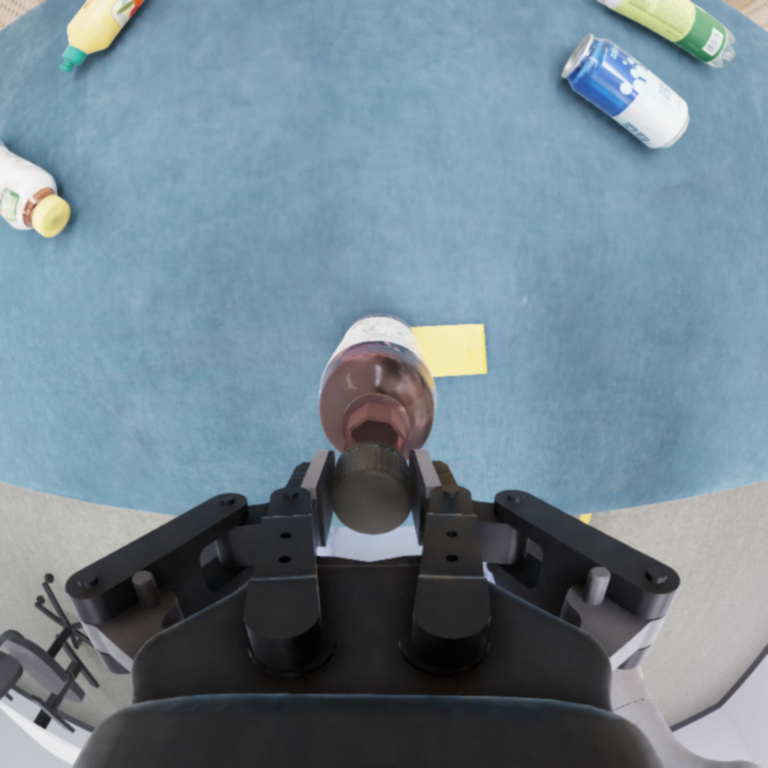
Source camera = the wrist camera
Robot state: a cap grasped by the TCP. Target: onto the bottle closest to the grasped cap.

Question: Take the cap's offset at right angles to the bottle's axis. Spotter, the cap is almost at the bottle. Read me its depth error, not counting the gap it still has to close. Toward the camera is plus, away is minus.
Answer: -10.8 mm
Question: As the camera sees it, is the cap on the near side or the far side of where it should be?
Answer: the far side
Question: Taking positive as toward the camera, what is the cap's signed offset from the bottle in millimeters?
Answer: -10.8 mm
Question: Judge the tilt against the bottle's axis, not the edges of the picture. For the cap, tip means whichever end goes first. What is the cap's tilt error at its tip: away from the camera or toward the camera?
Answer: The tip is off by 4° toward the camera.
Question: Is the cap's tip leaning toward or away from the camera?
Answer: It's leaning toward the camera.
